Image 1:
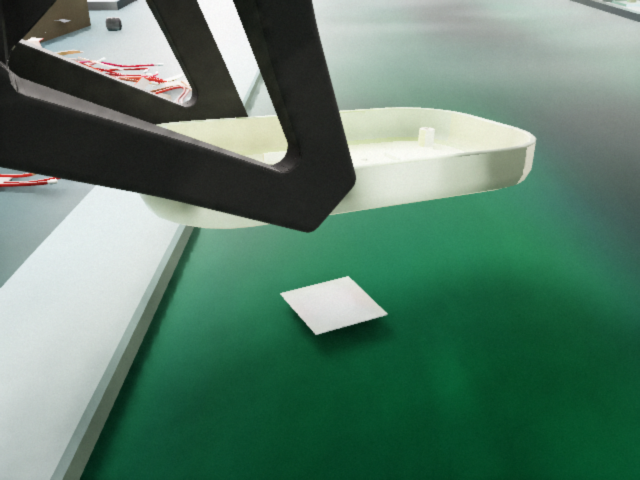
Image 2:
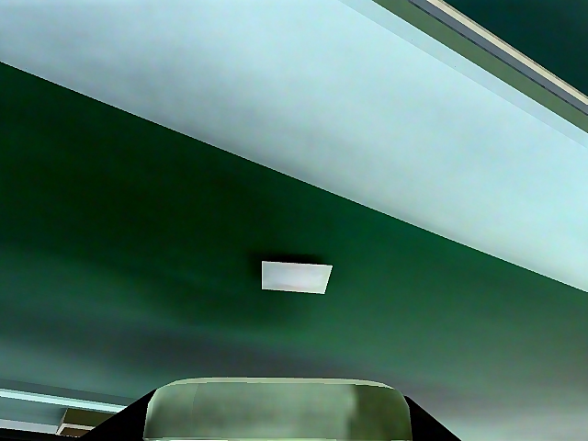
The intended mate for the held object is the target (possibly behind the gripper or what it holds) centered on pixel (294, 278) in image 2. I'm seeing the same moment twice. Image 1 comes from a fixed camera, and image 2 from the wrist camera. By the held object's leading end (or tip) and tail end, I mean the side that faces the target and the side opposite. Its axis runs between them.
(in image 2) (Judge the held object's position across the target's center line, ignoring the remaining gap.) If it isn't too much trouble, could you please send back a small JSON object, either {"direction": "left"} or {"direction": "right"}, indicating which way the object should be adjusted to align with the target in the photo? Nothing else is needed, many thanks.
{"direction": "right"}
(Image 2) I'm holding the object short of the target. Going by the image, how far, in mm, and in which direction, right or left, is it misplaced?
2 mm, left
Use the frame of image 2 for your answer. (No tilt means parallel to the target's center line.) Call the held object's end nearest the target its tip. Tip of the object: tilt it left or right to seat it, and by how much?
Right by 4°
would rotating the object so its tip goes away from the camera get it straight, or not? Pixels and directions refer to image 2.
yes
